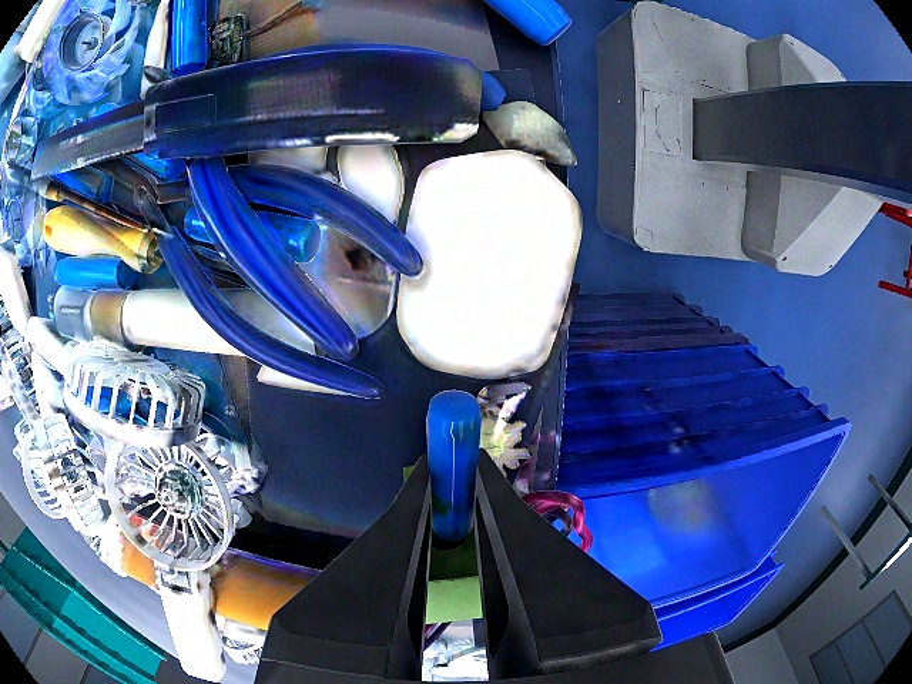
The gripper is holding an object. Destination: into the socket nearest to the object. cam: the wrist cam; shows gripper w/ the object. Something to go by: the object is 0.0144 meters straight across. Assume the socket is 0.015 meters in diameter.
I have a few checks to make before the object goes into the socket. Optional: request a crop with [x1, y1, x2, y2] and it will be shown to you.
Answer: [340, 390, 520, 570]
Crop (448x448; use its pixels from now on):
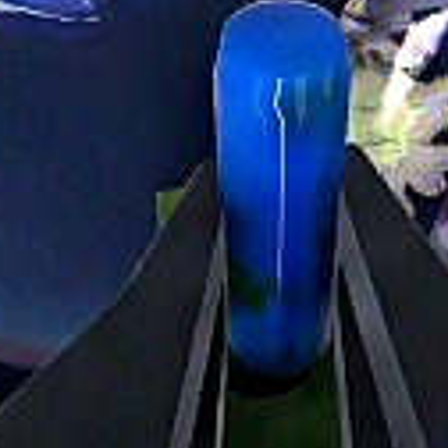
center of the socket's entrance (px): (260, 355)
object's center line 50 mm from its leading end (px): (281, 82)
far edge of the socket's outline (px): (260, 314)
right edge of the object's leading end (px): (328, 336)
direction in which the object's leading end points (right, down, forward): [-0.01, 0.87, 0.49]
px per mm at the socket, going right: 7.1
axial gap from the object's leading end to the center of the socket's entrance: 0.17 cm
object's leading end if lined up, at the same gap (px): (260, 348)
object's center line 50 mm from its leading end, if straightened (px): (275, 62)
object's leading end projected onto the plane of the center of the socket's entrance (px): (278, 344)

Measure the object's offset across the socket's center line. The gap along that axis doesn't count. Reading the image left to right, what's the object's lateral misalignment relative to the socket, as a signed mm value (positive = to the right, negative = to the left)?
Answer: +2.6 mm

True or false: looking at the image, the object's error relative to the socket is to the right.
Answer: True

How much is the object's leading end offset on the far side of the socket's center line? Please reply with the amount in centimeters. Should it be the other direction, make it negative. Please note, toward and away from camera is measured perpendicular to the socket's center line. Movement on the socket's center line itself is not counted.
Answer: 0.19

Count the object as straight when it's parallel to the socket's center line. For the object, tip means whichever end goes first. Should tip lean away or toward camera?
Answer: toward

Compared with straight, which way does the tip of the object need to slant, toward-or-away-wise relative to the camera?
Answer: Toward the camera
